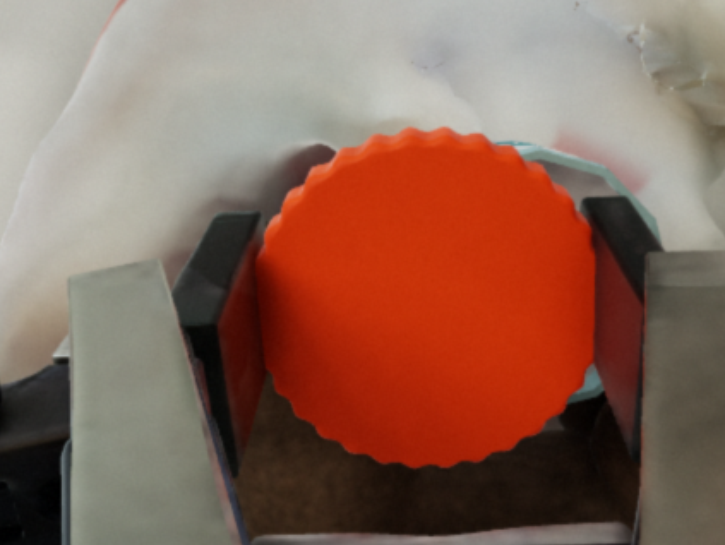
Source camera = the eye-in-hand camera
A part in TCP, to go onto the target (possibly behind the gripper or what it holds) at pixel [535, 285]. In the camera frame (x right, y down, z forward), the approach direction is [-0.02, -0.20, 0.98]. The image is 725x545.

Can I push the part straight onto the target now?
Not yet. Tilt the part's rear end 5.5 degrees towards the camera, pivoting on its leading end. Shift the part 16.8 mm right and 8.2 mm away from the camera. Then slide it straight on.
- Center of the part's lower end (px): (428, 293)
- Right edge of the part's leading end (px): (595, 247)
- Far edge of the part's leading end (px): (474, 438)
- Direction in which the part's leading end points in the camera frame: [-0.02, -0.30, 0.95]
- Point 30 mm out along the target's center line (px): (564, 344)
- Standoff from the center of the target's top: 15.6 mm
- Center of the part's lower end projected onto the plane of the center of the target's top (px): (426, 268)
